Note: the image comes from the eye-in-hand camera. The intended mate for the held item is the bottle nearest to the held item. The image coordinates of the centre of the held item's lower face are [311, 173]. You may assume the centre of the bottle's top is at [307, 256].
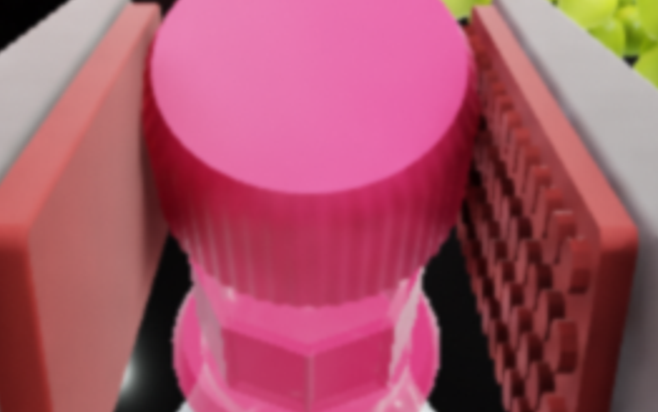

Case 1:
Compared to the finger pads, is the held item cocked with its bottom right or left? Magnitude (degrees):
0 deg
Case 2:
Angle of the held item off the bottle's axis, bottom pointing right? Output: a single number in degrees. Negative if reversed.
1
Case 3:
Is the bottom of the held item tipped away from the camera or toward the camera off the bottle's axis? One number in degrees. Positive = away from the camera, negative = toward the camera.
6
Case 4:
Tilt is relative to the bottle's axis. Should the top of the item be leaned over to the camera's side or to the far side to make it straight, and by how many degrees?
To the far side, 6 degrees.
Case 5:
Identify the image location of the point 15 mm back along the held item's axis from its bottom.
[309, 69]
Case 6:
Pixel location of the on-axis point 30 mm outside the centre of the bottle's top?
[310, 29]
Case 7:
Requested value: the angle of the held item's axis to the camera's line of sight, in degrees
36 deg
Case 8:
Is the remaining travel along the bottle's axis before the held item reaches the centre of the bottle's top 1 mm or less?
No
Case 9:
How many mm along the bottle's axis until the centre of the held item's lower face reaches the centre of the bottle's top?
10.2 mm
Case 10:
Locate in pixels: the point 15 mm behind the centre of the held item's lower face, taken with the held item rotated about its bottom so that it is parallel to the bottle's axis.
[313, 55]
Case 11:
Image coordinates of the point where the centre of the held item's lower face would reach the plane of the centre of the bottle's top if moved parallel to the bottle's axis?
[310, 239]
